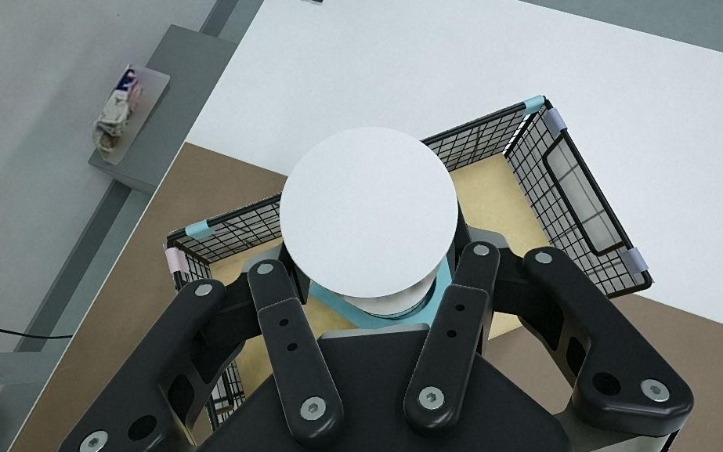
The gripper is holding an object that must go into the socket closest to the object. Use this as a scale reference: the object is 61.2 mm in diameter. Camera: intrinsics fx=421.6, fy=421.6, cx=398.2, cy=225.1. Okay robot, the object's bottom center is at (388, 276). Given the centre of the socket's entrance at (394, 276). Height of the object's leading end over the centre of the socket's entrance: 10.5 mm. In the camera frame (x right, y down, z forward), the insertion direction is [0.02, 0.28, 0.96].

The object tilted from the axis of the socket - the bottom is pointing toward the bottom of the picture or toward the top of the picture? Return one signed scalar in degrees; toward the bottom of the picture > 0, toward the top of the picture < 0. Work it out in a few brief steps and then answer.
Bottom at (388, 276)
50 mm back along its center line: (385, 266)
If it were straight, that would be at (385, 263)
The difference has a component of 3.5 px toward the bottom of the picture
At about 1.6 px/mm, that's 3.5 / 1.6 = 2.2 mm
Its upper end leans asin(2.2 / 50) = 3° that way, so its bottom points toward the top of the picture
So: -3
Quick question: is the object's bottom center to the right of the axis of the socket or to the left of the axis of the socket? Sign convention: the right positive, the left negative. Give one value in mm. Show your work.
Bottom at (388, 276), socket at (394, 276)
Gap along the axis ≈ 10.5 mm
Pushed straight in, it lands at (389, 278)
Its miss has a component of 5.0 px to the left
Scale that way ≈ 1.32 px/mm
Offset = 5.0 / 1.32 = 3.8 mm
So: -3.8
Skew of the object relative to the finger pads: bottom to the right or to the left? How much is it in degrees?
0°
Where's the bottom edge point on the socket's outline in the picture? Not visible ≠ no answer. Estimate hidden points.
(394, 320)
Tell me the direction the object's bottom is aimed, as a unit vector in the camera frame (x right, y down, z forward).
[0.01, 0.24, 0.97]
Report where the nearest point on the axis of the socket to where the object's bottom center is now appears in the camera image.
(394, 274)
